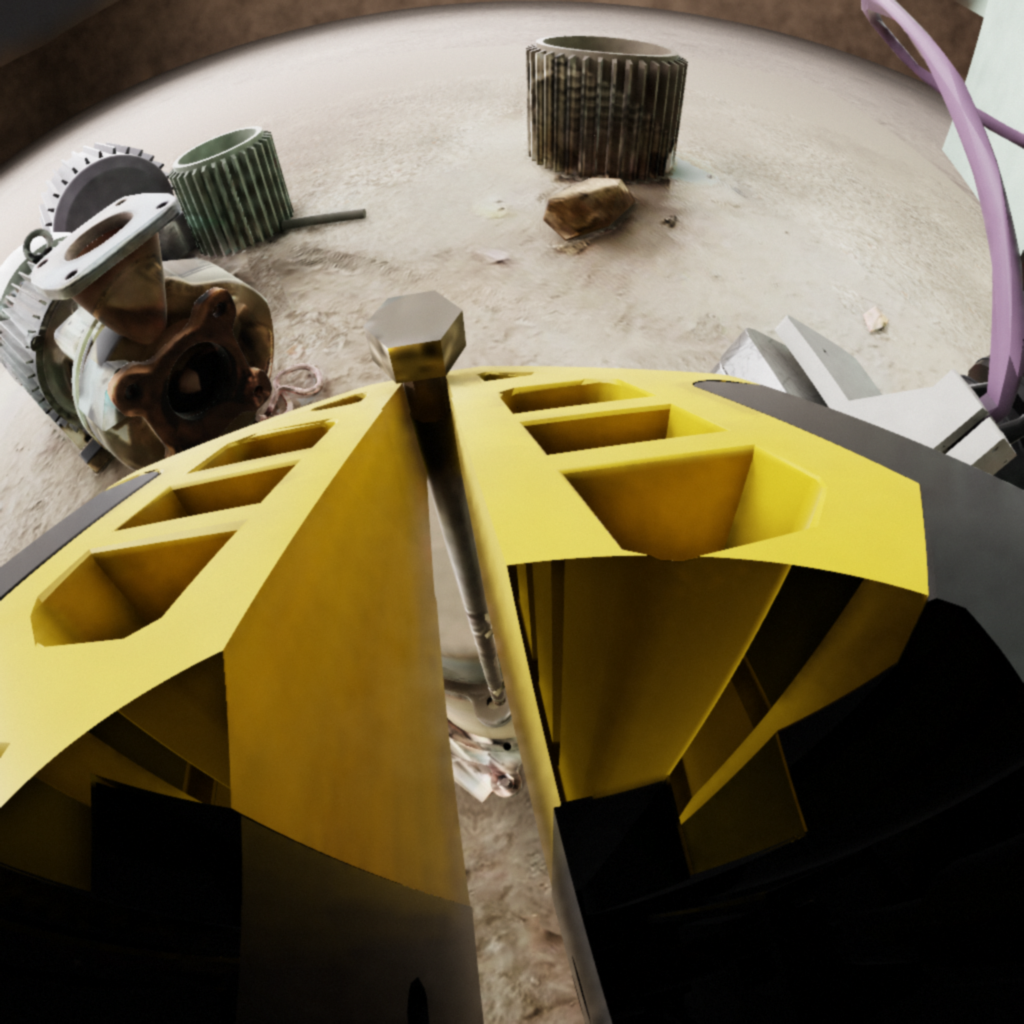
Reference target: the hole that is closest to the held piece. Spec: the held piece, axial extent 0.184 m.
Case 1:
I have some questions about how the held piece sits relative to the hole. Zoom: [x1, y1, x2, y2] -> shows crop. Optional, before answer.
[450, 650, 550, 750]
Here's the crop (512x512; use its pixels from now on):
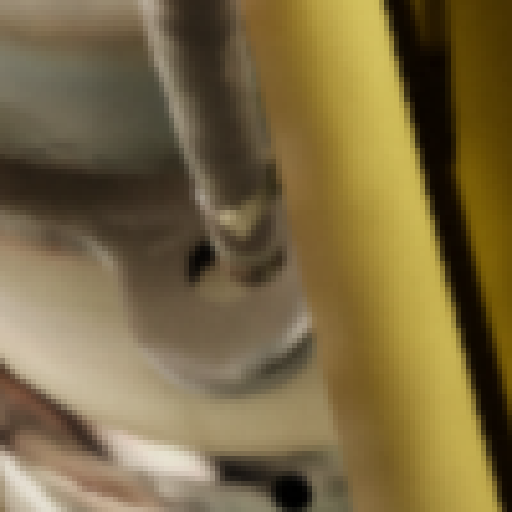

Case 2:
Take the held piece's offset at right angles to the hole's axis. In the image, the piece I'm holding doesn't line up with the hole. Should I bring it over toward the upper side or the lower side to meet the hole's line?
upper

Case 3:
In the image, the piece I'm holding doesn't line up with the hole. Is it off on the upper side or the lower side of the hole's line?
lower

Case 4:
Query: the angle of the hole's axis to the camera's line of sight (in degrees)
11°

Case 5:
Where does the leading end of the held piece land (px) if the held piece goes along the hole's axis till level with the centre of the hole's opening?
x=258, y=280

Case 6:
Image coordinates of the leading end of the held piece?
x=252, y=256

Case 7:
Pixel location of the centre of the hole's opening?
x=222, y=269

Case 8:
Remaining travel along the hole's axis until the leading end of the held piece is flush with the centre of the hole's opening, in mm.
Unclear from nearly end-on: about 0 to 23 mm. A look from the side would settle it.

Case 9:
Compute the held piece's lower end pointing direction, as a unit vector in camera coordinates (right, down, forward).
[0.03, 0.53, 0.85]

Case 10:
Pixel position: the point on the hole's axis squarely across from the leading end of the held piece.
x=214, y=244

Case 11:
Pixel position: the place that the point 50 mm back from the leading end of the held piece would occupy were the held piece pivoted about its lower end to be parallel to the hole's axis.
x=212, y=105

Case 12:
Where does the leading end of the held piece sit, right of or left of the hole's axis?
Right

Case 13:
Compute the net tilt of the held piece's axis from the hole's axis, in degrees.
1°
